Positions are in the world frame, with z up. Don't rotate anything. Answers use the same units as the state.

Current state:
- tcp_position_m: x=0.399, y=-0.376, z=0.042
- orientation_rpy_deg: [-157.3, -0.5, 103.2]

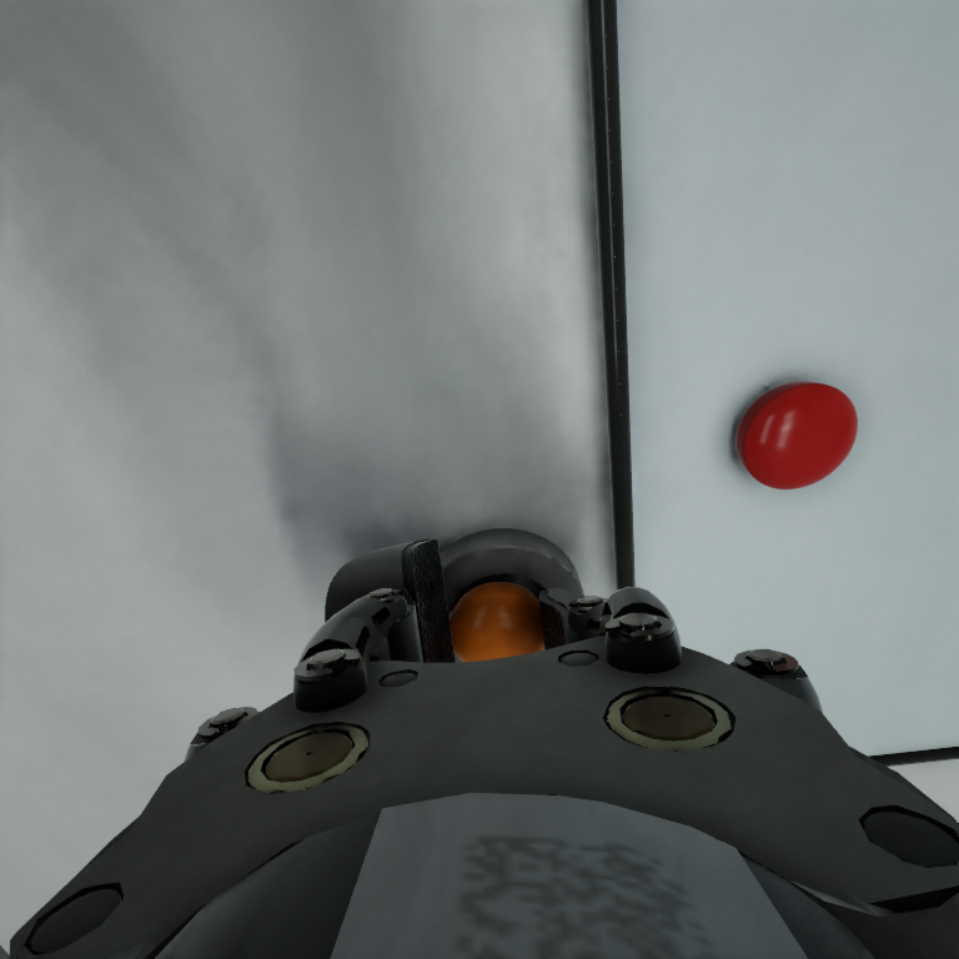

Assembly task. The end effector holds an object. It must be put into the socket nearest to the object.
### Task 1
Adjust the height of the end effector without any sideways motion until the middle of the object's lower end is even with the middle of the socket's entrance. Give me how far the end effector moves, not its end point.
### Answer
x=0.000, y=0.000, z=-0.003
